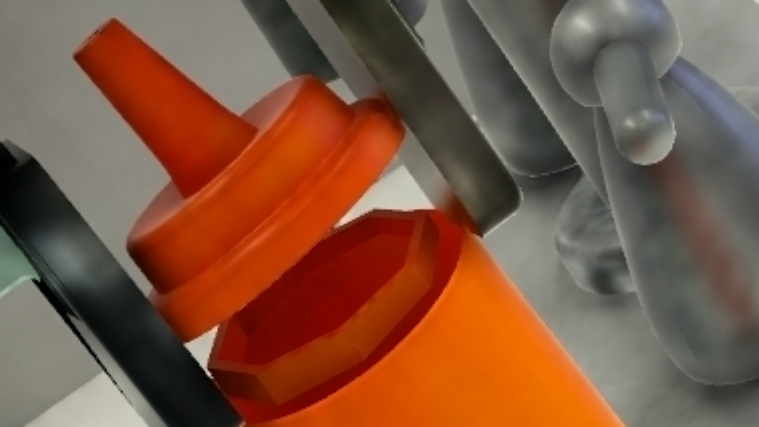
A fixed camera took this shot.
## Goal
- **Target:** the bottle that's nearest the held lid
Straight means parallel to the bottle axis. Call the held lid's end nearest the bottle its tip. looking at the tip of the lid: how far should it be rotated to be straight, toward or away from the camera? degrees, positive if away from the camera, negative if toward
+11°

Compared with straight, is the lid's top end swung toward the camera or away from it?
The top end is swung away from the camera.

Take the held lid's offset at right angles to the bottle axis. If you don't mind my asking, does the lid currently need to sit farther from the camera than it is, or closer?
farther

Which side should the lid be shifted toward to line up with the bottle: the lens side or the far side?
the far side

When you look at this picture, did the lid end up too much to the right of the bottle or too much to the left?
right

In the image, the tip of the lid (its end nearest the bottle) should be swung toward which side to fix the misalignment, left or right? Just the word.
left
